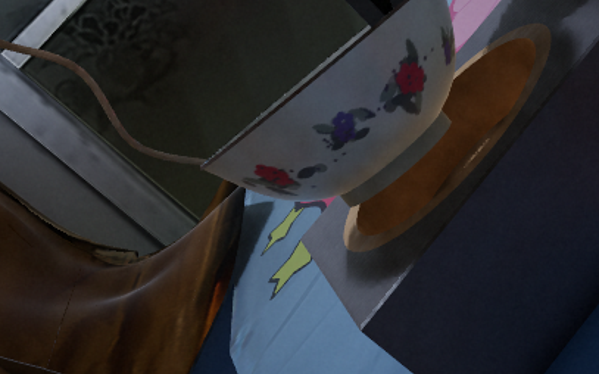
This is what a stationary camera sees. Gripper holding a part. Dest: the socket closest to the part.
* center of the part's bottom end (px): [399, 162]
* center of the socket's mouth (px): [442, 133]
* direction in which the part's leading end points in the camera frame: [0.64, 0.77, 0.09]
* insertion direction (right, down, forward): [0.73, 0.65, 0.20]
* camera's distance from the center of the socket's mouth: 27.9 cm
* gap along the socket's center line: 5.8 mm
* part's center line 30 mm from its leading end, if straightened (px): [324, 97]
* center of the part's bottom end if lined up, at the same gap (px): [428, 121]

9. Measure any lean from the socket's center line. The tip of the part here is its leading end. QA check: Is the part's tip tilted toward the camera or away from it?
The tip is tilted 6° toward the camera.

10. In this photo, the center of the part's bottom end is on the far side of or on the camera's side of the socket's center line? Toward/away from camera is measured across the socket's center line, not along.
camera's side

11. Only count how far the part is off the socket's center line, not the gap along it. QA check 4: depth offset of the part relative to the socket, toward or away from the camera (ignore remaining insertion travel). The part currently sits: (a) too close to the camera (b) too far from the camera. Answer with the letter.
a
